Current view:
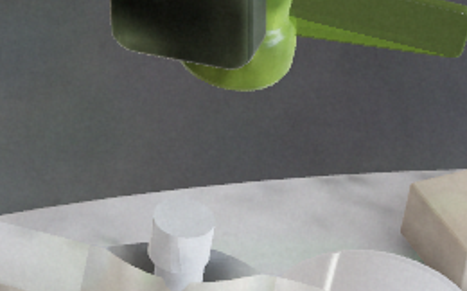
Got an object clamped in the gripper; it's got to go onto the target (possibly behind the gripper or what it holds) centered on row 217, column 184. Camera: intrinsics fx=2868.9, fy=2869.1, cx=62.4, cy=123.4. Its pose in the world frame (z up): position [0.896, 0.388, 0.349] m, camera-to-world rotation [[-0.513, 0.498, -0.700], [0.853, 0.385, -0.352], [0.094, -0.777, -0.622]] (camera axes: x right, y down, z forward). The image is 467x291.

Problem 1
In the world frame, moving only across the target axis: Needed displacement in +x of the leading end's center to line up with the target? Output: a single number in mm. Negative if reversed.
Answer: -1.2
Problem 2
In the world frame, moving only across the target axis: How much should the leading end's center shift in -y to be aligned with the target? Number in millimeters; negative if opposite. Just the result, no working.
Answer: 3.7
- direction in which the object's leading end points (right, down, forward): [-0.16, 0.74, 0.66]
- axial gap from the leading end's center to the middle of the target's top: 33.8 mm
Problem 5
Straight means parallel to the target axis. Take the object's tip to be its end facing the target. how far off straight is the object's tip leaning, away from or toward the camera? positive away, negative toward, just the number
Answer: +2.6°
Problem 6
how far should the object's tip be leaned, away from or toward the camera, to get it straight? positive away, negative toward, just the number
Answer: -2.6°
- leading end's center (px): (229, 60)
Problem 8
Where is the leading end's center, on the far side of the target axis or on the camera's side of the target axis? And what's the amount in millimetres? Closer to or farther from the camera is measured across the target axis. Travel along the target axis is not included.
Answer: 2.5 mm to the camera's side
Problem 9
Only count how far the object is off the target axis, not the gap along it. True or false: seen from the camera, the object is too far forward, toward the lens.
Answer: True
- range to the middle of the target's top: 45.2 cm
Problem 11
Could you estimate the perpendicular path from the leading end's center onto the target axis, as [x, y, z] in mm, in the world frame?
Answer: [-1.2, -3.7, 0.0]
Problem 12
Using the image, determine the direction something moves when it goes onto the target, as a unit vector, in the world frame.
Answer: [0.00, 0.00, -1.00]
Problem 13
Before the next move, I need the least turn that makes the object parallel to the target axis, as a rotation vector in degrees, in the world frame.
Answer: [5, -1, 0]
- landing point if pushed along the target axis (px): (201, 231)
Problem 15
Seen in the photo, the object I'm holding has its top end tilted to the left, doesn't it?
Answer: No
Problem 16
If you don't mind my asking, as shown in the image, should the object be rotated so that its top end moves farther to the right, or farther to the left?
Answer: Its top end should move 4.0° farther to the left.
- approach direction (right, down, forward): [-0.09, 0.78, 0.62]
